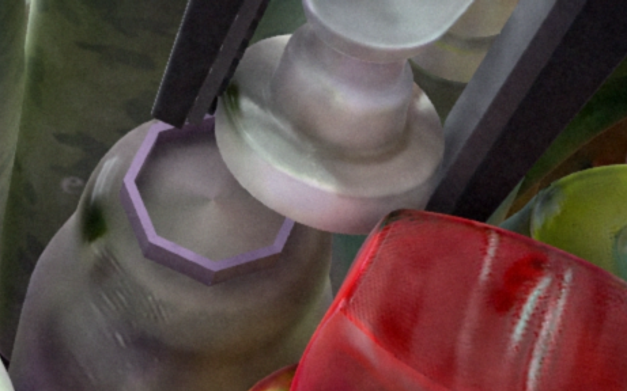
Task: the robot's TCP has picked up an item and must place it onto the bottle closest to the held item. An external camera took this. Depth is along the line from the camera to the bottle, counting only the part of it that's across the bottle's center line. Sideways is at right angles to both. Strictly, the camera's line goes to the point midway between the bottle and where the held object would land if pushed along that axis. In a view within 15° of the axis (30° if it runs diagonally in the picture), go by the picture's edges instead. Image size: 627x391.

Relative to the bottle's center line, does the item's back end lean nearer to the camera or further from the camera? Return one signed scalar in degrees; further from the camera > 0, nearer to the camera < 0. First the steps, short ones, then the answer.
If it were straight, the item would be seen about 31° from end-on
It's seen about 51° from end-on
Its back end leans 51 - 31 = 20° further from the camera, so its bottom points nearer to the camera
So: 20

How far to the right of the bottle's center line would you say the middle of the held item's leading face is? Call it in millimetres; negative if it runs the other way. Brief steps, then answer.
Bottom at (323, 154), bottle at (215, 187)
Gap along the axis ≈ 23.3 mm
Pushed straight on, it lands at (289, 231)
Its miss has a component of 85.4 px to the right
Scale that way ≈ 7.01 px/mm
Offset = 85.4 / 7.01 = 12.2 mm
So: 12.2

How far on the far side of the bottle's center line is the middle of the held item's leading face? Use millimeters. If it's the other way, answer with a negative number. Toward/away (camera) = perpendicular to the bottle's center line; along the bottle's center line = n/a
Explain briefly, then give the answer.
Bottom at (323, 154), bottle at (215, 187)
Gap along the axis ≈ 23.3 mm
Pushed straight on, it lands at (289, 231)
Its miss has a component of 13.0 px nearer to the camera
Scale that way ≈ 6.14 px/mm
Offset = 13.0 / 6.14 = 2.1 mm
So: -2.1
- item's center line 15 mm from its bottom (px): (358, 71)
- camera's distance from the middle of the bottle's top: 36.4 cm
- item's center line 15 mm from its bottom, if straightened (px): (347, 99)
